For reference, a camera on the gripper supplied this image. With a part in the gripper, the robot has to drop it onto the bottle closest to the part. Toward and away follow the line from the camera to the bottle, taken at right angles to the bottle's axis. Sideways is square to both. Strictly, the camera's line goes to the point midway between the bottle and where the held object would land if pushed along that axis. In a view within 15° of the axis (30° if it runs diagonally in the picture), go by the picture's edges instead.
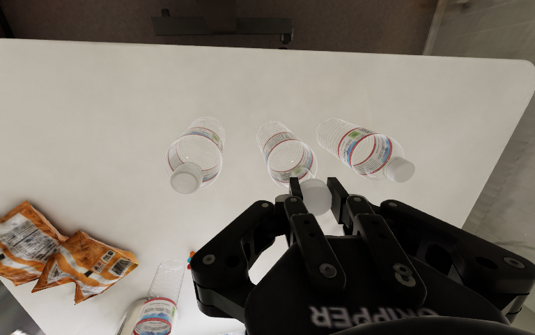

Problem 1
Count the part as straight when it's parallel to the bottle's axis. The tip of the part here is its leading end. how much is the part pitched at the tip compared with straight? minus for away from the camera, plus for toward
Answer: -11°
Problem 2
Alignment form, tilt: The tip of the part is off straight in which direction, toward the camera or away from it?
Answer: The tip is off straight by 11° away from the camera.
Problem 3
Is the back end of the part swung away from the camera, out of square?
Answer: No
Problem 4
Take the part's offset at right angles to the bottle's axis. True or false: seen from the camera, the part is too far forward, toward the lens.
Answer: True
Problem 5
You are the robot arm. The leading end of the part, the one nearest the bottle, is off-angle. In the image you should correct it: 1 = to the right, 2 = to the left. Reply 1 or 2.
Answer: 2
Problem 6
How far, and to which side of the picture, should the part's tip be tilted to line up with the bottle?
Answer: 7° to the left
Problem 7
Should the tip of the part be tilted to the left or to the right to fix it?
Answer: The tip should be tilted to the left.
